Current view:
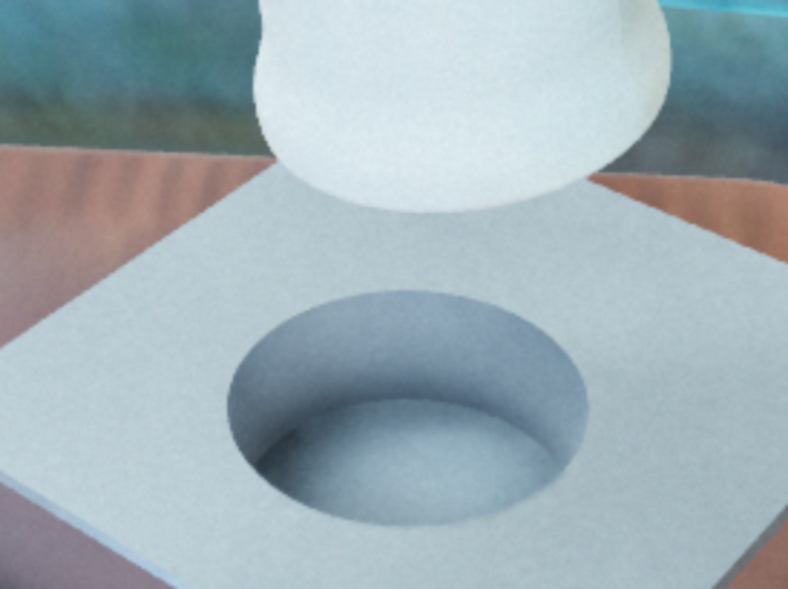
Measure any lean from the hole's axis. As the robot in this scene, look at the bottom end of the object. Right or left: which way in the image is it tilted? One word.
right

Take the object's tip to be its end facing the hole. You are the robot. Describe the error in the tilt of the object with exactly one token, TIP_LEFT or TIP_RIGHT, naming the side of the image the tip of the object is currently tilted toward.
TIP_RIGHT

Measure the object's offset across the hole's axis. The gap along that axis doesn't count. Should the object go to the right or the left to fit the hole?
It should go to the left.

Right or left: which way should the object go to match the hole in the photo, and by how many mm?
Left, 3.6 mm

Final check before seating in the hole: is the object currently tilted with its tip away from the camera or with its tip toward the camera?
It is tilted with its tip 2° away from the camera.
